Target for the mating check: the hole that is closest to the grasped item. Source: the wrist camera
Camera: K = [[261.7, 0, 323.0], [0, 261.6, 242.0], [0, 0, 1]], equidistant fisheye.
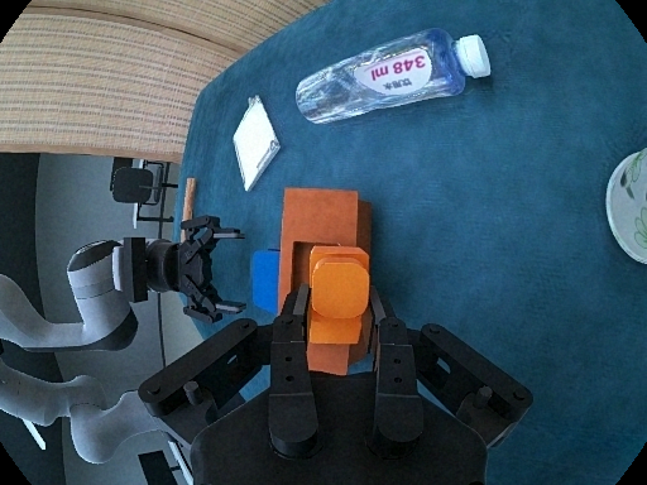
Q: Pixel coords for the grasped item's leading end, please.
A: [335, 291]
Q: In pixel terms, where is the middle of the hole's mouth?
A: [314, 287]
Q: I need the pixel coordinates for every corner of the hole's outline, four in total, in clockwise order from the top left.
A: [293, 240], [340, 243], [335, 332], [288, 328]
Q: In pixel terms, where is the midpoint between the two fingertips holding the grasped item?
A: [337, 304]
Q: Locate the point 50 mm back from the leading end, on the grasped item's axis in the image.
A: [338, 317]
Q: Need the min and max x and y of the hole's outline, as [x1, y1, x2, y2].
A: [288, 240, 340, 332]
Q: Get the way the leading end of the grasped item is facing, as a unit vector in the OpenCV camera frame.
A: [0.01, -0.08, 1.00]
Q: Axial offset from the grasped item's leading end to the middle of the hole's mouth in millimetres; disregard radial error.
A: Can't tell exactly from nearly end-on: probably 2 to 22 mm. A side view would settle it.
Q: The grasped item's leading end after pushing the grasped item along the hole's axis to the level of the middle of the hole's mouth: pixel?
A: [335, 290]
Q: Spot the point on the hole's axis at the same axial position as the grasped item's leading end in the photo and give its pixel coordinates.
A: [313, 288]
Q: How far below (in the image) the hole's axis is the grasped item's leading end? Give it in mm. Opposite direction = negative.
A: +2.0
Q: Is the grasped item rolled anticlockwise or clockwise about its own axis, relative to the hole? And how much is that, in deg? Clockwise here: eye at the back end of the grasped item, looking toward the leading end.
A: anticlockwise, 1°
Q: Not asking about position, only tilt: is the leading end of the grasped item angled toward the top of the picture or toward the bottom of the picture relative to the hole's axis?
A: up
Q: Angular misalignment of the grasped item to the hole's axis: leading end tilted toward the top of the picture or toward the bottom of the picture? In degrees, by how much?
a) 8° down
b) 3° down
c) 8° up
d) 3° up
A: c
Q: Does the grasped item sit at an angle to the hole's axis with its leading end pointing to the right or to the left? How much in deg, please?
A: left, 1°
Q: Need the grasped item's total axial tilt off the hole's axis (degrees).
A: 8°
